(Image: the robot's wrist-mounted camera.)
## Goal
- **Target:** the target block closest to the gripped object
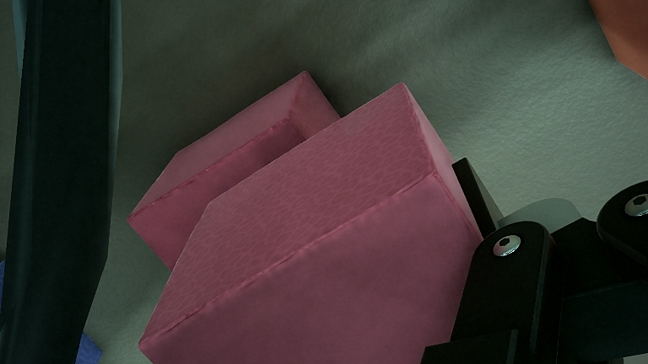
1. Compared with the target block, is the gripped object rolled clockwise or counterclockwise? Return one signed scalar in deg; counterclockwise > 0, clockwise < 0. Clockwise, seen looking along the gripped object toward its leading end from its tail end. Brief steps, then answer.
Across its leading end, its midline runs from [272, 282] to [463, 173]
Matched to the target block, that would run from [271, 281] to [464, 174]
So it's rolled about 1° counterclockwise
So: 1
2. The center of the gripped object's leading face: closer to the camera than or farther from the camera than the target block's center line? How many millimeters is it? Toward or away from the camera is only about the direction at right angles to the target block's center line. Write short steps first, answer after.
Leading end at [363, 230], target block at [265, 249]
Gap along the axis ≈ 16.2 mm
Pushed straight on, it lands at [363, 203]
Its miss has a component of 58.2 px closer to the camera
Scale that way ≈ 3.04 px/mm
Offset = 58.2 / 3.04 = 19.1 mm
So: closer, 19.1 mm
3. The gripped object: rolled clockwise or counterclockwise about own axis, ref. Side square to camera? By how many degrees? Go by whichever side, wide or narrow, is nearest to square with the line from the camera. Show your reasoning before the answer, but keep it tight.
Across its leading end, its midline runs from [272, 282] to [463, 173]
Square to the camera, that would run from [251, 229] to [478, 231]
So it's rolled about 33° counterclockwise
So: counterclockwise, 33°
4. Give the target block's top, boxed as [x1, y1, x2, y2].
[123, 114, 405, 361]
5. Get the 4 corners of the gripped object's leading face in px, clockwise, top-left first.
[206, 202], [401, 77], [519, 258], [332, 355]
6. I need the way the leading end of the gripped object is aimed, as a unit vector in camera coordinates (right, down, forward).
[0.06, -0.40, 0.92]
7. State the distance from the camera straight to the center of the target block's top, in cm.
19.0 cm
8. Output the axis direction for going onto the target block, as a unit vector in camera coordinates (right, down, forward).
[0.05, -0.40, 0.91]
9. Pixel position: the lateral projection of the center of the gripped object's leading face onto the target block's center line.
[257, 279]
